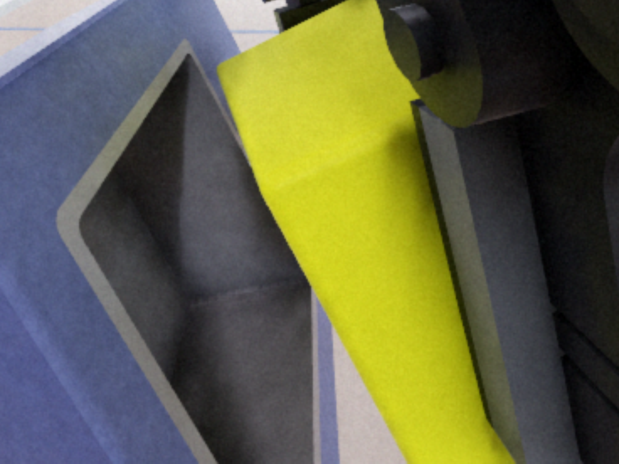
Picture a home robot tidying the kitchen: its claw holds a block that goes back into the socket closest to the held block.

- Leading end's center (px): (305, 252)
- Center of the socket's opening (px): (236, 263)
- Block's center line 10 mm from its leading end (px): (372, 225)
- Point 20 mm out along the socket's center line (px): (370, 234)
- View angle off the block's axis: 88°
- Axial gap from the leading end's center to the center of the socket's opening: 10.8 mm
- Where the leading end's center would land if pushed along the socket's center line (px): (237, 266)
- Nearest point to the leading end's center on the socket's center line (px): (304, 248)
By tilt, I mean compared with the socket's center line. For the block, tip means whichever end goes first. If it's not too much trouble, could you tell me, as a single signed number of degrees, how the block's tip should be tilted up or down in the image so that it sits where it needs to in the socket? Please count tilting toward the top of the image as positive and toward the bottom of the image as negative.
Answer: +9°
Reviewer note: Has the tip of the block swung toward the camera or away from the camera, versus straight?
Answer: The tip has swung 12° toward the camera.
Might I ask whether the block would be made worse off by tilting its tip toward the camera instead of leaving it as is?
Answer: Yes
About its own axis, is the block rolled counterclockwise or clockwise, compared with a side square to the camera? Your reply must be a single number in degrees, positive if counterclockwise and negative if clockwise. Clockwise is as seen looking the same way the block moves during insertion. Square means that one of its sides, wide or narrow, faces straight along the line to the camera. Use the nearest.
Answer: +35
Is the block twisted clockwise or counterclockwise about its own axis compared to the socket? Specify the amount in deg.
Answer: 0°
